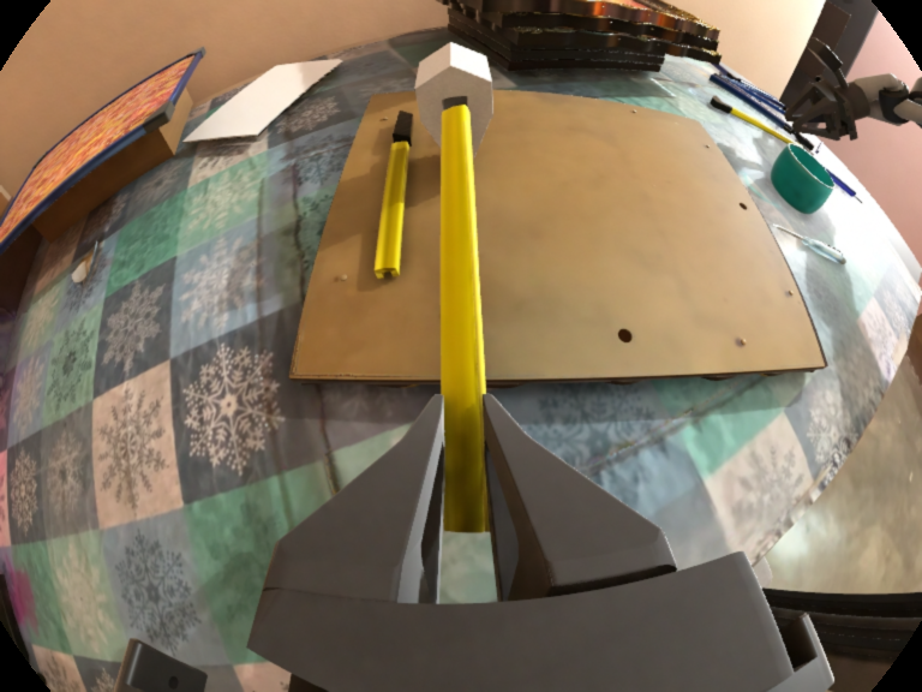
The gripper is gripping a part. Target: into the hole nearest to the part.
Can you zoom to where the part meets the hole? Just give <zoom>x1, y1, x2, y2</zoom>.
<zoom>390, 70, 530, 210</zoom>
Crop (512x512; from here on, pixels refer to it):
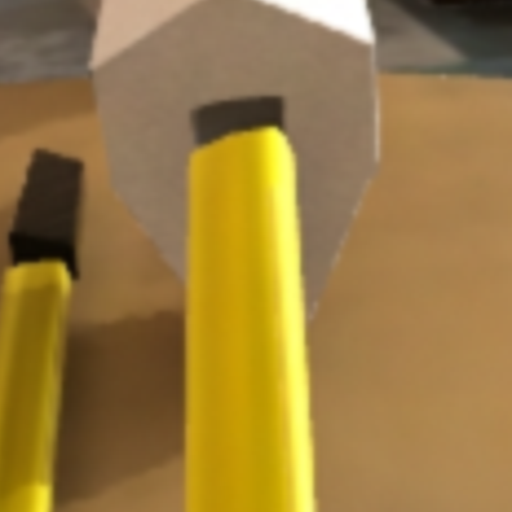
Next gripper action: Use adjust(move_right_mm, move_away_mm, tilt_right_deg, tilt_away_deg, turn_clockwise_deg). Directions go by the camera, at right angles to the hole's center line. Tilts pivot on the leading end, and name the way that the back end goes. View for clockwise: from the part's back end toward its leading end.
adjust(0.1, 8.3, 0, -9, 17)
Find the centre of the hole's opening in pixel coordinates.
[239, 120]
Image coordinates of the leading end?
[239, 153]
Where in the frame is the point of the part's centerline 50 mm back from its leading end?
[246, 414]
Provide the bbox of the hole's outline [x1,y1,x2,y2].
[190, 95, 285, 145]
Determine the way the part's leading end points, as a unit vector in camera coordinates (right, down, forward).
[-0.02, -0.96, 0.28]
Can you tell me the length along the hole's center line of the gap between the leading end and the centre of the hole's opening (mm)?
27 mm
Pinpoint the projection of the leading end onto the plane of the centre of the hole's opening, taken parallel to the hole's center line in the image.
[237, 74]
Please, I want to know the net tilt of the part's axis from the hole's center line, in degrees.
9°
